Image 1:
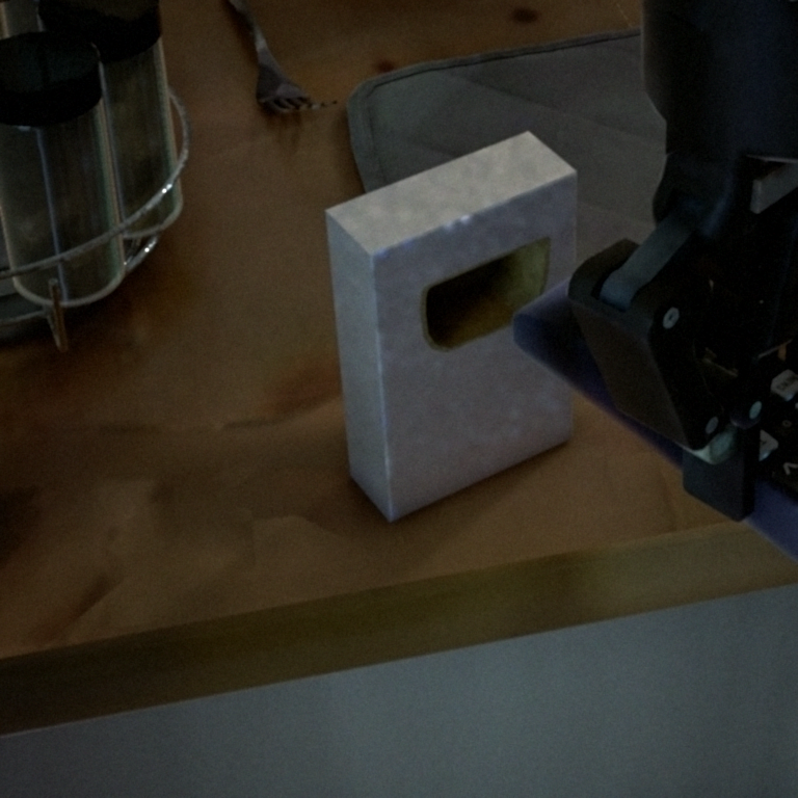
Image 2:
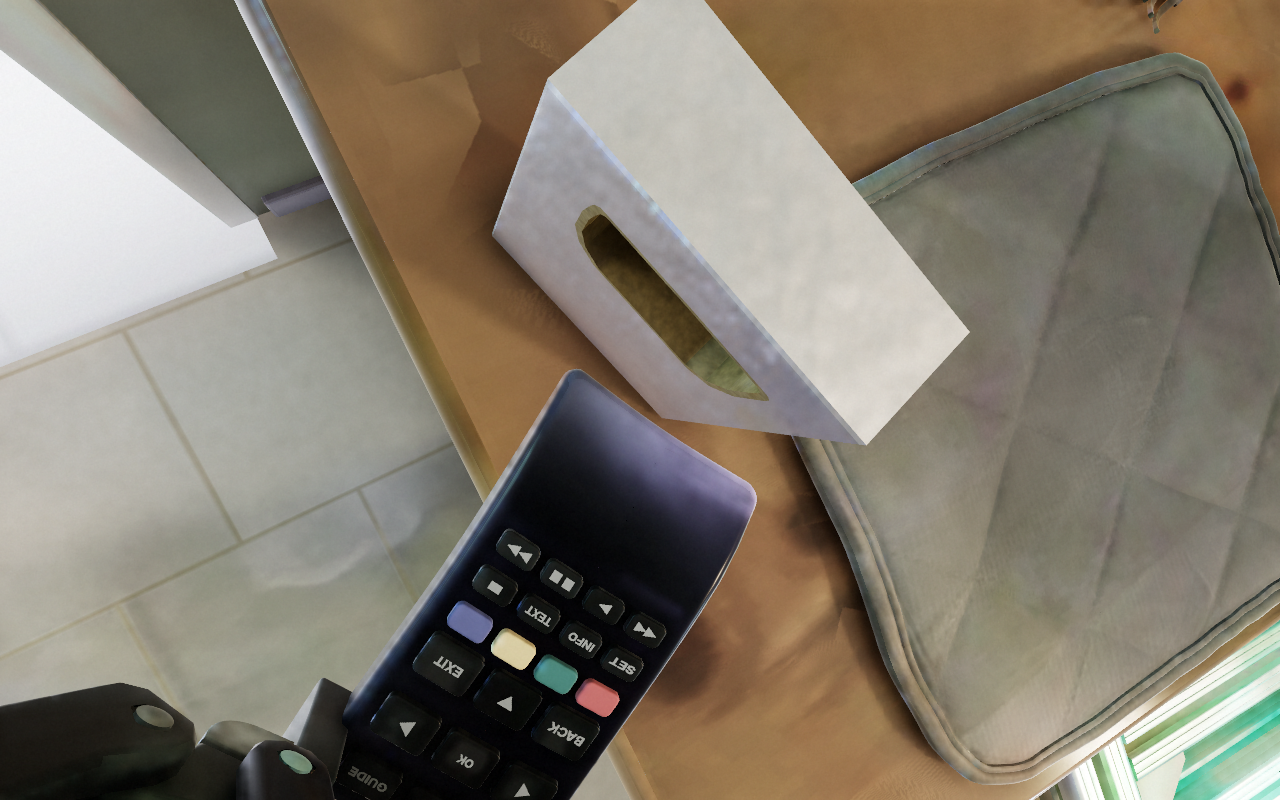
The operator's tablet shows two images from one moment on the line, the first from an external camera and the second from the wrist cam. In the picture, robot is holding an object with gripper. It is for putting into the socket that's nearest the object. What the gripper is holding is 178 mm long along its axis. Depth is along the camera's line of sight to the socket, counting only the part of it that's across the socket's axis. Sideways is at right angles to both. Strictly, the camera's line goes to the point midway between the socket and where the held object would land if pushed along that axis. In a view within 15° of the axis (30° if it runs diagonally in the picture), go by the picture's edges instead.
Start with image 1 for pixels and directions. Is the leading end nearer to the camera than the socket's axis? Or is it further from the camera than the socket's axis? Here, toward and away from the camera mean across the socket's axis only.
further
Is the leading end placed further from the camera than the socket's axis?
yes
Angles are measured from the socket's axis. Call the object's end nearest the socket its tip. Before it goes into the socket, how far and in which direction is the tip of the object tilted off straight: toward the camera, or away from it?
13° toward the camera
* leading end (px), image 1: (555, 294)
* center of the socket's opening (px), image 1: (486, 298)
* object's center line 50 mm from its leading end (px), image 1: (675, 384)
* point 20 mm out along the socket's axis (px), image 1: (521, 332)
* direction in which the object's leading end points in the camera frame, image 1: [-0.68, -0.57, 0.47]
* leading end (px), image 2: (666, 425)
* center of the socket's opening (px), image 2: (661, 311)
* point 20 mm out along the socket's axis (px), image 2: (589, 381)
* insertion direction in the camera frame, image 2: [0.70, -0.70, 0.17]
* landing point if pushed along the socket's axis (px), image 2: (722, 368)
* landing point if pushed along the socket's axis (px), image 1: (527, 269)
